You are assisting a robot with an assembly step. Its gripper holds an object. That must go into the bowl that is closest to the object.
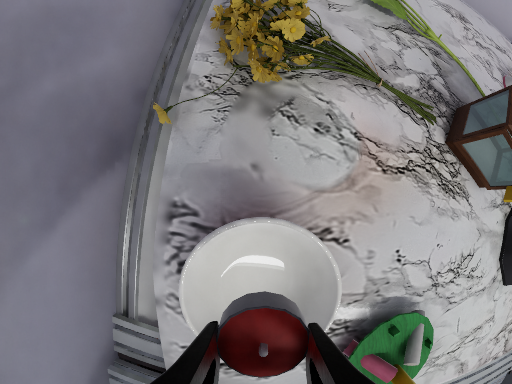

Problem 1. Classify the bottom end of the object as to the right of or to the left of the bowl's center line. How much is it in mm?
1 mm left
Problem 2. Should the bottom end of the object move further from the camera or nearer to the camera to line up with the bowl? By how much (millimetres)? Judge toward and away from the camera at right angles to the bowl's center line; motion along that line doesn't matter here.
14 mm further
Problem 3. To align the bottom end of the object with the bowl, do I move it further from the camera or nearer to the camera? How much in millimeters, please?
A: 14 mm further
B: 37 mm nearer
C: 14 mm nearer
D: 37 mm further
A
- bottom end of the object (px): [262, 328]
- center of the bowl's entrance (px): [261, 301]
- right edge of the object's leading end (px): [304, 323]
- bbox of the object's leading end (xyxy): [220, 291, 304, 358]
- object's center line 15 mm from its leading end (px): [263, 347]
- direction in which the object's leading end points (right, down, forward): [0.00, 0.01, 1.00]
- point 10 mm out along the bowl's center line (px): [261, 307]
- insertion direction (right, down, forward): [-0.02, 0.02, 1.00]
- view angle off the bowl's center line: 26 degrees
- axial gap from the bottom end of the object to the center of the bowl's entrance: 58 mm
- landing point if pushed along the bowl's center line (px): [258, 283]
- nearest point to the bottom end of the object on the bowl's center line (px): [266, 350]
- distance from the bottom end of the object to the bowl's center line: 14 mm
